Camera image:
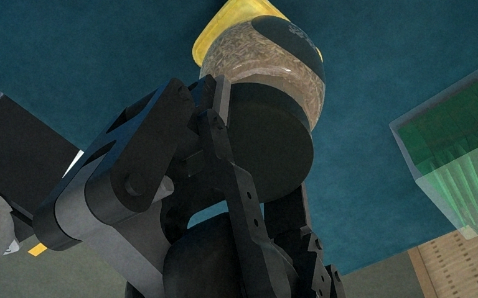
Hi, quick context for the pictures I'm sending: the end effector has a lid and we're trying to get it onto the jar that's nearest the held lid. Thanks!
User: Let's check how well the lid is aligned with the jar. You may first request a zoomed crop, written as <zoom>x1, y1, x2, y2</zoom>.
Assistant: <zoom>150, 50, 370, 270</zoom>
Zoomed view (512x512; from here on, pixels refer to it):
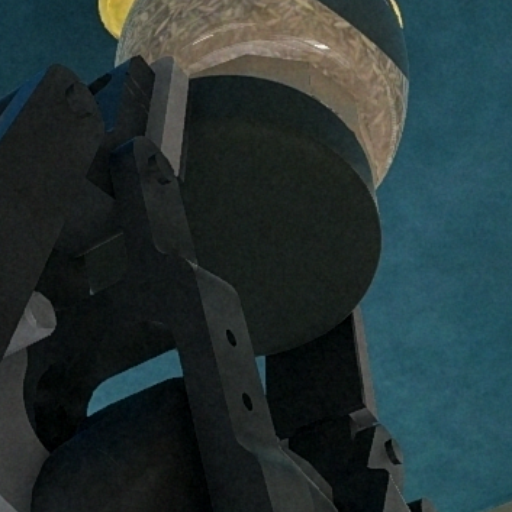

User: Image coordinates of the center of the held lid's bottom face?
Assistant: (228, 198)

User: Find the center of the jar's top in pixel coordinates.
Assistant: (260, 189)

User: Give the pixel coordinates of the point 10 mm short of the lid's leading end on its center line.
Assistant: (227, 226)

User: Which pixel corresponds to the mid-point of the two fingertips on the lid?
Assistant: (232, 212)

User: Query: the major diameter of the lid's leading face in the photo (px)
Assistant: 286

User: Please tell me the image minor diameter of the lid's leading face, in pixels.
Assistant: 230

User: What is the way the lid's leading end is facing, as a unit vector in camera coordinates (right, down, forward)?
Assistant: [0.05, -0.62, 0.79]

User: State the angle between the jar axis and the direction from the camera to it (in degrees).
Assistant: 35

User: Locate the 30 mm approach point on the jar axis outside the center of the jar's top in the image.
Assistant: (259, 268)

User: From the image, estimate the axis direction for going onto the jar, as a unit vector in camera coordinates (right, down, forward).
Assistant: [0.05, -0.60, 0.80]

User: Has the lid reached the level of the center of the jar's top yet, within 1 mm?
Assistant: No

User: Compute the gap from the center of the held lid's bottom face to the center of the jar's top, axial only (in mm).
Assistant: 16.9

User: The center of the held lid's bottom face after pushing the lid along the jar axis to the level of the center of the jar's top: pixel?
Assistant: (231, 157)

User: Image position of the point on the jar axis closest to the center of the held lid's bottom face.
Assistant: (259, 231)

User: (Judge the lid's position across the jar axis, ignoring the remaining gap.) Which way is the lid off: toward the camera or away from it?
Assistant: Toward the camera, 9.0 mm.

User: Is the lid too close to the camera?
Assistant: Yes.

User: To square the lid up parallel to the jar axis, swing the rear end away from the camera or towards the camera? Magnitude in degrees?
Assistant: 1° towards
